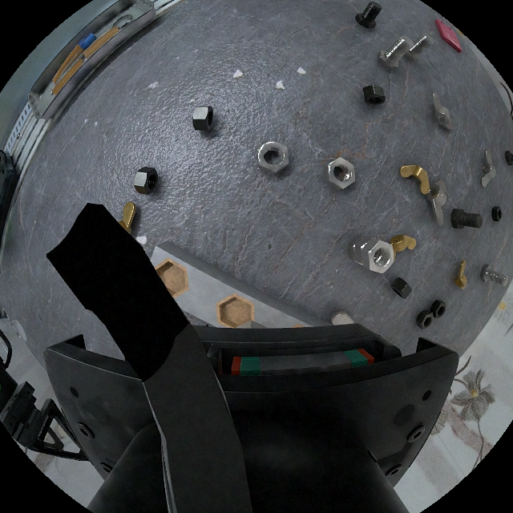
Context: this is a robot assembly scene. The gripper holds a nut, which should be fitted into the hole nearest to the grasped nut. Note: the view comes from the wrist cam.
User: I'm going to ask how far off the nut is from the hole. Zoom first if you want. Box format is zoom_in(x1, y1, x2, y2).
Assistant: zoom_in(170, 260, 300, 390)
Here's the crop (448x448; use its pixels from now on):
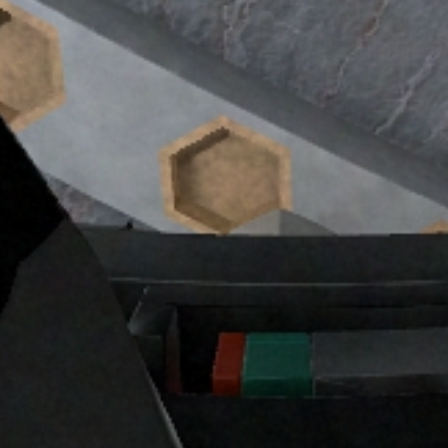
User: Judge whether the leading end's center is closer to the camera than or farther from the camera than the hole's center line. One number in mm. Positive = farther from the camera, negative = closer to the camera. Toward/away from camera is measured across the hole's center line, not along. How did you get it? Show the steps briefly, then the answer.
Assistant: Leading end at [281, 264], hole at [225, 184]
Gap along the axis ≈ 30.3 mm
Pushed straight in, it lands at [283, 192]
Its miss has a component of 1.9 px farther from the camera
Scale that way ≈ 3.74 px/mm
Offset = 1.9 / 3.74 = 0.5 mm
So: +0.5
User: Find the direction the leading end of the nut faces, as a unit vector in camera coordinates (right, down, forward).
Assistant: [-0.01, -0.18, 0.98]
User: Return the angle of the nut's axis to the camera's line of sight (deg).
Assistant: 32 degrees
